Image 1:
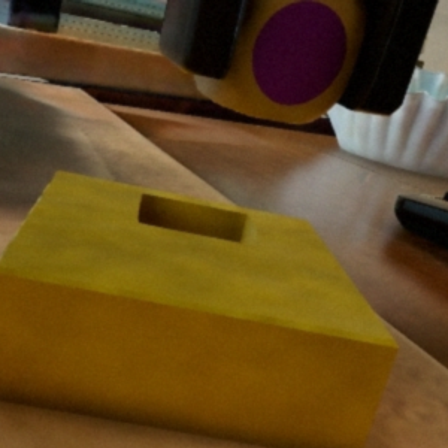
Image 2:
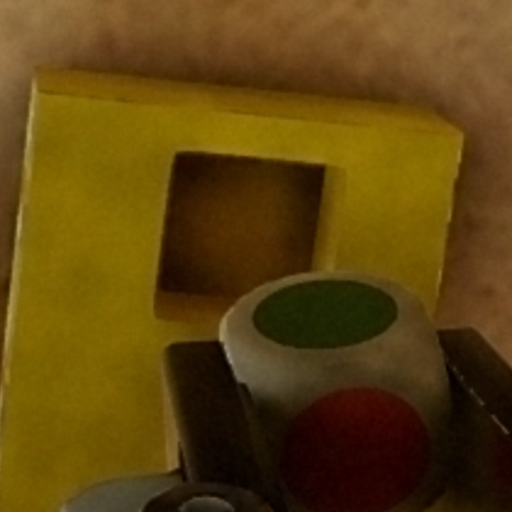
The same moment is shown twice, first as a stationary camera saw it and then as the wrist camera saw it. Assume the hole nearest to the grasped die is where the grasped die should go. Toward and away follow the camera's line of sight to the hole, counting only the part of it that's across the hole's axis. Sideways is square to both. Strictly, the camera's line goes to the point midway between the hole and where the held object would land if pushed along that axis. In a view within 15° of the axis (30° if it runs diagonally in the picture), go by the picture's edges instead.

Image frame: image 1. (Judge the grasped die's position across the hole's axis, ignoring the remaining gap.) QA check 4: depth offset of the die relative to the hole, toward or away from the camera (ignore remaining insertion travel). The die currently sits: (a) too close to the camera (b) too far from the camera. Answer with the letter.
a
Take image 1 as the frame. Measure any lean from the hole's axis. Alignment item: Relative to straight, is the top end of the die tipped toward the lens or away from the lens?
The top end is tipped 7.5° toward the lens.
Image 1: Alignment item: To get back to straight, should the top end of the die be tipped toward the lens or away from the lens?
The top end should be tipped 7.5° away from the lens.
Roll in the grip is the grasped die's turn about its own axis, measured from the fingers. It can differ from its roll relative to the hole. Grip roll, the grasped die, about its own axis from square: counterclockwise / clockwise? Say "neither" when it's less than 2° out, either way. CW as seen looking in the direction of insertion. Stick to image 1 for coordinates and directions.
Counterclockwise
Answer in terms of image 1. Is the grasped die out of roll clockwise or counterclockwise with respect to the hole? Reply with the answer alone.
Counterclockwise
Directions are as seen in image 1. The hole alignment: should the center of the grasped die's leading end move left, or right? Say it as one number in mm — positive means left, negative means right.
5.3
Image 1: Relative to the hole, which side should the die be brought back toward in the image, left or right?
Left
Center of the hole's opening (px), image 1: [197, 218]
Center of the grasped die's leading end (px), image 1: [255, 103]
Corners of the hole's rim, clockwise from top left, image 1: [140, 192], [248, 214], [263, 247], [137, 222]
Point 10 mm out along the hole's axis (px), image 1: [209, 165]
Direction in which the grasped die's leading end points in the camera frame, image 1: [-0.23, 0.85, 0.48]
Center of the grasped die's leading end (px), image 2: [312, 353]
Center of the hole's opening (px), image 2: [249, 243]
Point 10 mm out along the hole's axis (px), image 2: [261, 266]
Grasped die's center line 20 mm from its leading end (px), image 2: [351, 447]
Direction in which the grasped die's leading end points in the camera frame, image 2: [-0.03, -0.33, 0.94]
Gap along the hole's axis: 22.6 mm
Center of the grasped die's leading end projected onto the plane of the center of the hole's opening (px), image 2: [279, 292]
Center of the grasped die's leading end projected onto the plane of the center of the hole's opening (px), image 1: [224, 231]
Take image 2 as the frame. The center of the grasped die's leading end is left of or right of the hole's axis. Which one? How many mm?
Right, 0.4 mm
